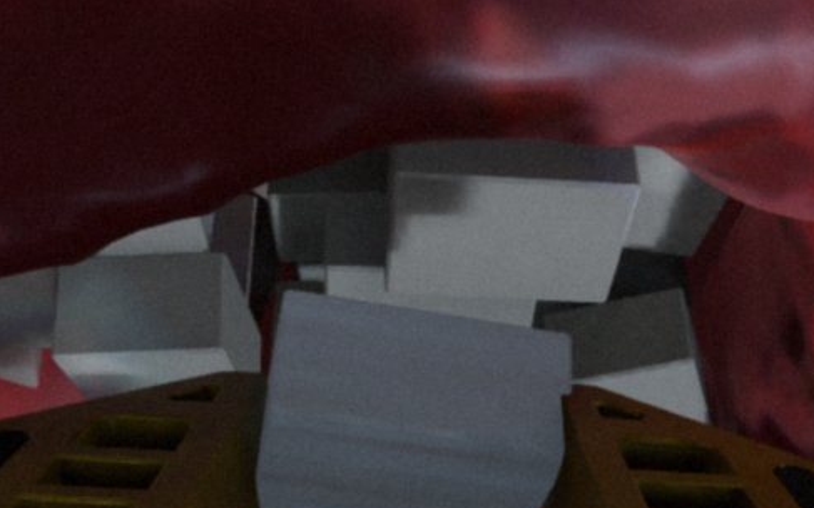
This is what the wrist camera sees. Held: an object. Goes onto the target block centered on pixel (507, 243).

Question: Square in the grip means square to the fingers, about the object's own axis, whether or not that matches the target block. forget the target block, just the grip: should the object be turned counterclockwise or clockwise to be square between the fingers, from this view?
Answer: counterclockwise
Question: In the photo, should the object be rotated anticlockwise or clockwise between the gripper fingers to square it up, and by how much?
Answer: It should be rotated 9° anticlockwise between the fingers.
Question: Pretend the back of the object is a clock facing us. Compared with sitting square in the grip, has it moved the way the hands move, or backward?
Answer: It has moved the way the hands move, 9°.
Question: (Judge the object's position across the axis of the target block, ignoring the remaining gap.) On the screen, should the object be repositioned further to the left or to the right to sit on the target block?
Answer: It should be repositioned further to the right.
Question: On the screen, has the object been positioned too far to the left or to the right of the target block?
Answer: It has been positioned too far to the left.
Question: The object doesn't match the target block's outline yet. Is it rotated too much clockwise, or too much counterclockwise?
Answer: It's rotated too much clockwise.
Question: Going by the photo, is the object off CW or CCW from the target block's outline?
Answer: It's off 7° CW.
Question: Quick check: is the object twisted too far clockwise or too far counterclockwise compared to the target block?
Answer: clockwise
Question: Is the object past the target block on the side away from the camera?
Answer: No
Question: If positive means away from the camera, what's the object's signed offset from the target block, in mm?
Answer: -12.7 mm
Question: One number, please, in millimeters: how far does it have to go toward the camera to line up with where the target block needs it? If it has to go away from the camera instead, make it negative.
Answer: -12.7 mm
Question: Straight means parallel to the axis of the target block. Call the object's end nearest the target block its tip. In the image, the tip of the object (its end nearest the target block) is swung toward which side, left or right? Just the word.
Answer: right
